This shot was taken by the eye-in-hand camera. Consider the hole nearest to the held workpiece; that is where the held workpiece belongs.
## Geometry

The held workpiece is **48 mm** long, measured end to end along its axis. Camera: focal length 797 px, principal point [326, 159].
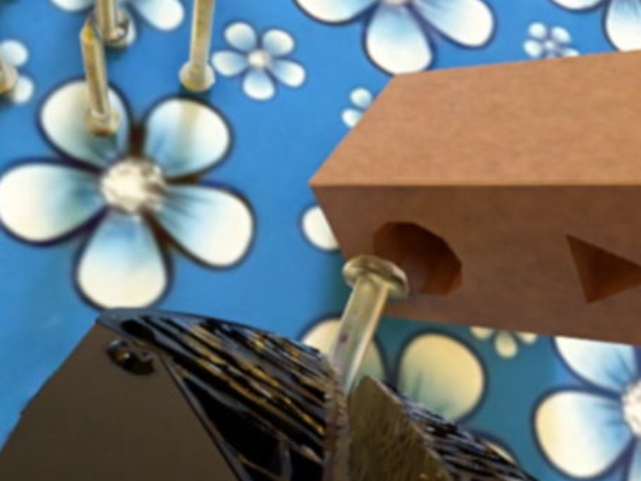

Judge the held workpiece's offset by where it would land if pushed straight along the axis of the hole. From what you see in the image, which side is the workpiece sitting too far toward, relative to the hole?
The left
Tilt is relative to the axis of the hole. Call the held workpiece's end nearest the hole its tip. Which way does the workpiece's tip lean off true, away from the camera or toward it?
Toward
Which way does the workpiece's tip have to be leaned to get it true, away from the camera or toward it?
Away
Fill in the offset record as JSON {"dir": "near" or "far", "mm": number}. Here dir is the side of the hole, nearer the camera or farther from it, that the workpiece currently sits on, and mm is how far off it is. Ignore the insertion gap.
{"dir": "far", "mm": 6}
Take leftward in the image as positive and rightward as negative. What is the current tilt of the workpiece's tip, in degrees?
10°
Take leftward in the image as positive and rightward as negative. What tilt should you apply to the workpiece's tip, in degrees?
-10°
